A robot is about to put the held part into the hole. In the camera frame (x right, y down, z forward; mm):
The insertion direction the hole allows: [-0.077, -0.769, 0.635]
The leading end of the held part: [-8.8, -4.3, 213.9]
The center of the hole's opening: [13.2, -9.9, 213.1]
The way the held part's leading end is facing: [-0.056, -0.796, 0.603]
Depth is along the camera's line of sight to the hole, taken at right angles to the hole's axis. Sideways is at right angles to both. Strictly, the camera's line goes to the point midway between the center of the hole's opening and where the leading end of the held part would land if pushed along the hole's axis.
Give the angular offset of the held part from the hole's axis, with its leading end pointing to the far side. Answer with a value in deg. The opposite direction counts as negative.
-2
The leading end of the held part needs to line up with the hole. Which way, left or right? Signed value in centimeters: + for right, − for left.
2.25
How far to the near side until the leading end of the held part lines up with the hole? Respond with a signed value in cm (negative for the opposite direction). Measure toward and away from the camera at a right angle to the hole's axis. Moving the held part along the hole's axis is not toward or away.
0.23
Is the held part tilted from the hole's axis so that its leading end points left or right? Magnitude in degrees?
Right, 1°
